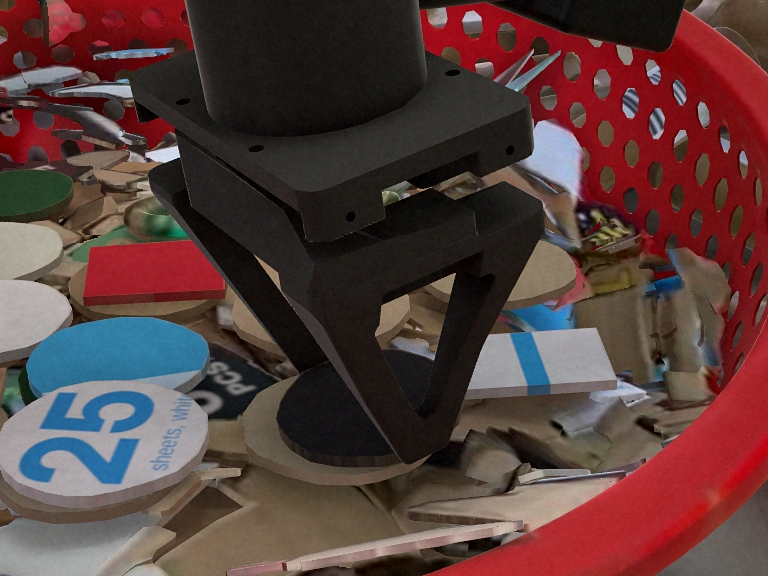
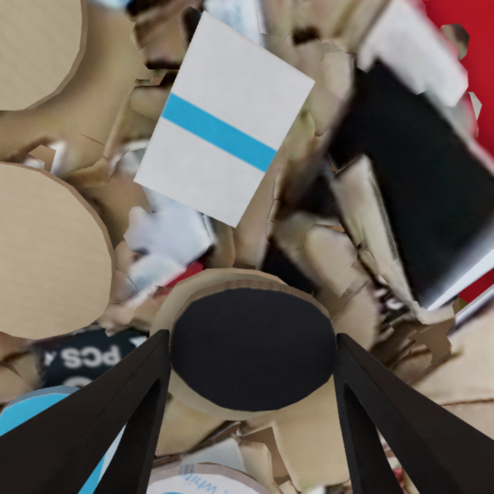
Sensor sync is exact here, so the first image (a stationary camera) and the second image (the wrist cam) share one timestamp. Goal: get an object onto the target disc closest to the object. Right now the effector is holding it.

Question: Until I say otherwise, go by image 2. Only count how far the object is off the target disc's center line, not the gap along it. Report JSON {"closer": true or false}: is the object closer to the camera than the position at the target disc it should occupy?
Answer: {"closer": true}
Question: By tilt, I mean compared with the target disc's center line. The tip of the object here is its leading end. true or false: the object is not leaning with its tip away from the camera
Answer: true
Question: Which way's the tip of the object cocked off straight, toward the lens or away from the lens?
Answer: Toward
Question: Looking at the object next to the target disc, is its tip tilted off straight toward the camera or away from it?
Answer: Its tip is tilted off toward the camera.
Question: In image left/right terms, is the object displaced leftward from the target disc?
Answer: No
